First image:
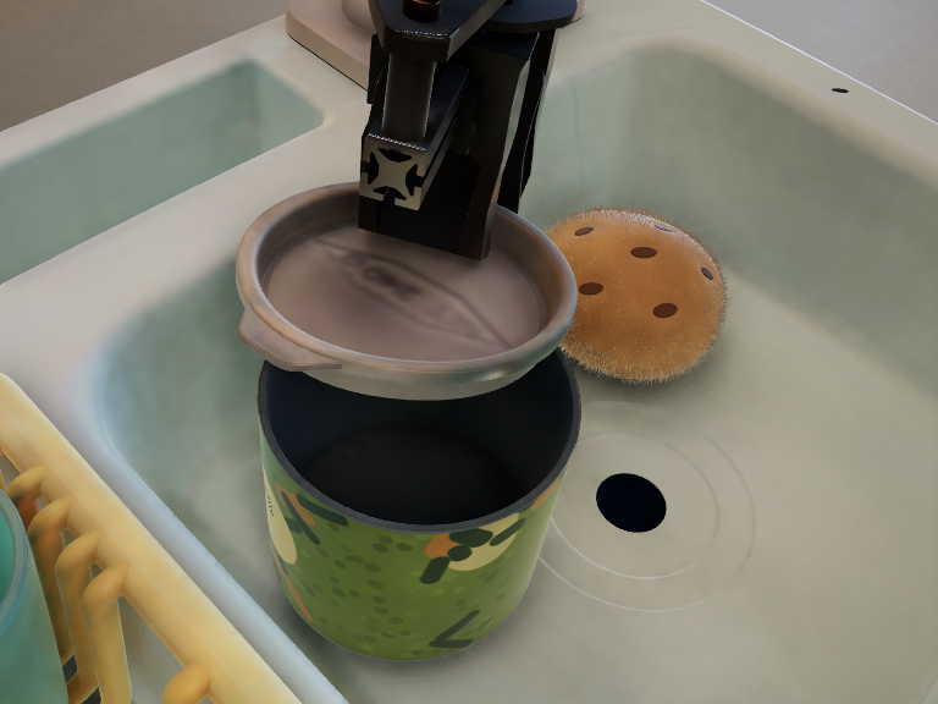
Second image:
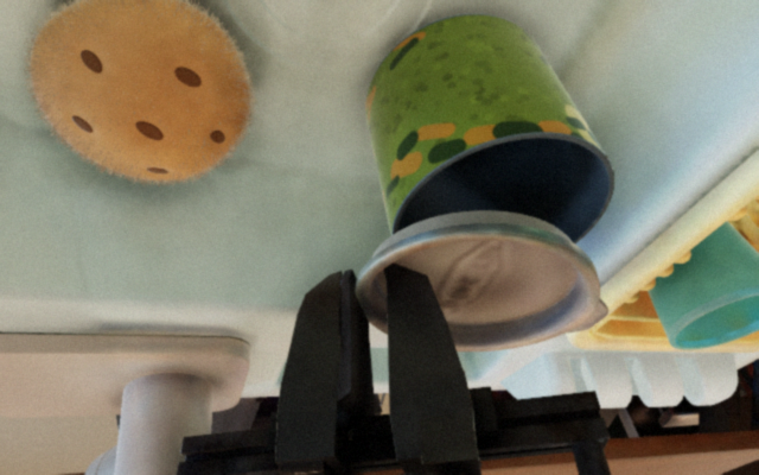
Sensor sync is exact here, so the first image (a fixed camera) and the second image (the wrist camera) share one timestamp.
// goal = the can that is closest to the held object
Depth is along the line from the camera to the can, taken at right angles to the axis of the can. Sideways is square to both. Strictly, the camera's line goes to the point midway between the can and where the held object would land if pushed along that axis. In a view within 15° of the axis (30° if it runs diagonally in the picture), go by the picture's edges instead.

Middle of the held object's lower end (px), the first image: (404, 303)
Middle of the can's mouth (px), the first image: (422, 390)
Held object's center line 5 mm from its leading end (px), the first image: (407, 282)
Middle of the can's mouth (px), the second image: (502, 221)
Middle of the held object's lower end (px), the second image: (473, 274)
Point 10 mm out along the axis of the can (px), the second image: (513, 249)
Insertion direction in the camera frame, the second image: [-0.15, -0.78, 0.61]
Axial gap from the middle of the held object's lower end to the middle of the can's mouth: 10 mm
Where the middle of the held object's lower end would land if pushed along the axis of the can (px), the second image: (464, 246)
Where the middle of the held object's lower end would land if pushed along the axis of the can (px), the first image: (401, 338)
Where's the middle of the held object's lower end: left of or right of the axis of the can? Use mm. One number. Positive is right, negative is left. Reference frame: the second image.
-13
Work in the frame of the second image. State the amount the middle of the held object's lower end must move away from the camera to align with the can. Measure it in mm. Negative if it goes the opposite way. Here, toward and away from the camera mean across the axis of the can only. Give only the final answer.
-6
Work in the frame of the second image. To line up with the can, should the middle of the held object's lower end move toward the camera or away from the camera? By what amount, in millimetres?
Toward, 6 mm
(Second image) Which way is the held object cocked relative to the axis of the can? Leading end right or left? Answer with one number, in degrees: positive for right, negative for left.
11
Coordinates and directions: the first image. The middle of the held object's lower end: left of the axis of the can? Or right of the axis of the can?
Left
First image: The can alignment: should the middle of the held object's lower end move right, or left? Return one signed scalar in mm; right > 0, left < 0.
5
